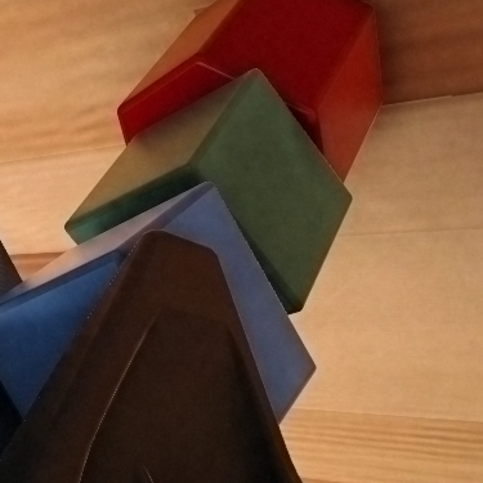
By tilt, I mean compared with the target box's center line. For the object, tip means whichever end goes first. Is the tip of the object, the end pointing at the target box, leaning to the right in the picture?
Yes
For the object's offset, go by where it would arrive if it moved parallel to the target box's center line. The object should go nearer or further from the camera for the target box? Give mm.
Further, 2 mm.
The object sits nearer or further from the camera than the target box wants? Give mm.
Nearer, 2 mm.
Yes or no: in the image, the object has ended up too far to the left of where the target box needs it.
No
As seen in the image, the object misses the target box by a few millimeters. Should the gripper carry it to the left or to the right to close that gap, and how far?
To the left, 4 mm
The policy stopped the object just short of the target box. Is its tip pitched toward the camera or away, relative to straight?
Its tip is pitched away from the camera.
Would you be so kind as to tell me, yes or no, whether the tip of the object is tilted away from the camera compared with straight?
Yes
